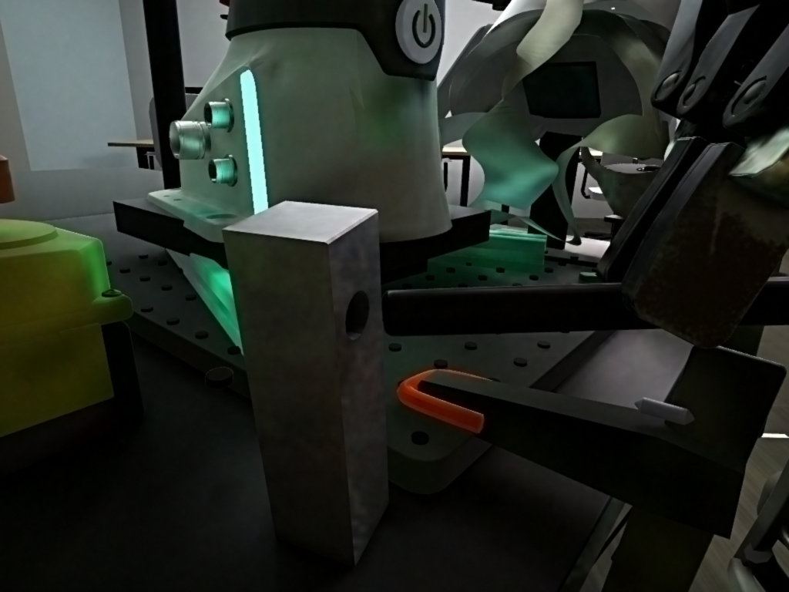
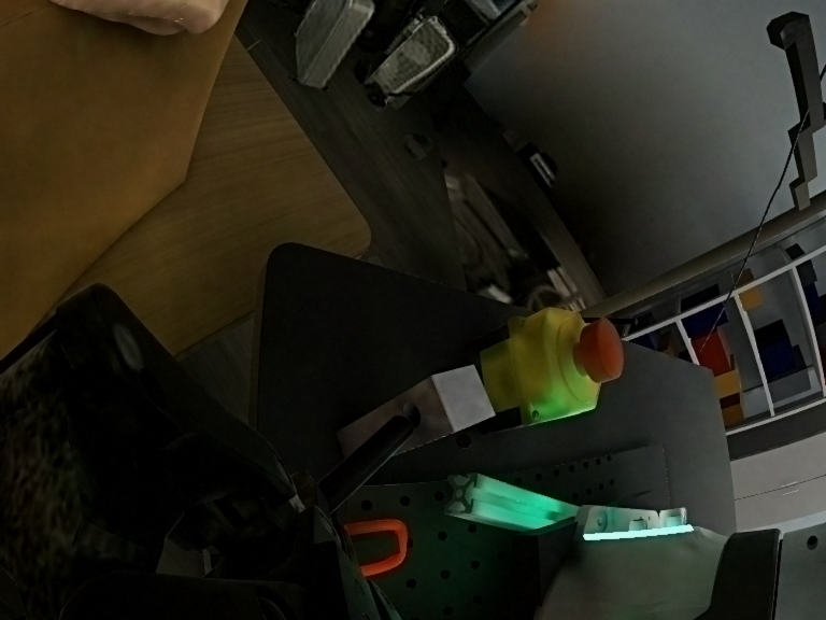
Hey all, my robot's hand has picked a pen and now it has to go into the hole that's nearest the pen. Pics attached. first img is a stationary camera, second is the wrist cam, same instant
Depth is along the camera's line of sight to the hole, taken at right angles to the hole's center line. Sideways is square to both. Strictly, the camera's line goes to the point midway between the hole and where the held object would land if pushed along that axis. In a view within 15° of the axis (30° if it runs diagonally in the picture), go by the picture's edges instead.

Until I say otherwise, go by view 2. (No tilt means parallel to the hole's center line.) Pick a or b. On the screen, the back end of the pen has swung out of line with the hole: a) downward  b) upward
a

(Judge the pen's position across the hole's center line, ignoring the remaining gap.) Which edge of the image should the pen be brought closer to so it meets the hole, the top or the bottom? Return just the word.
top

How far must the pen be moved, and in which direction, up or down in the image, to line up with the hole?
2.5 mm up

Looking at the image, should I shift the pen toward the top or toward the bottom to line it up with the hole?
Shift it toward the top of the image.

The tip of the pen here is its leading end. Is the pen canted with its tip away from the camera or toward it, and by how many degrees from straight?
Tip away from the camera, 4°
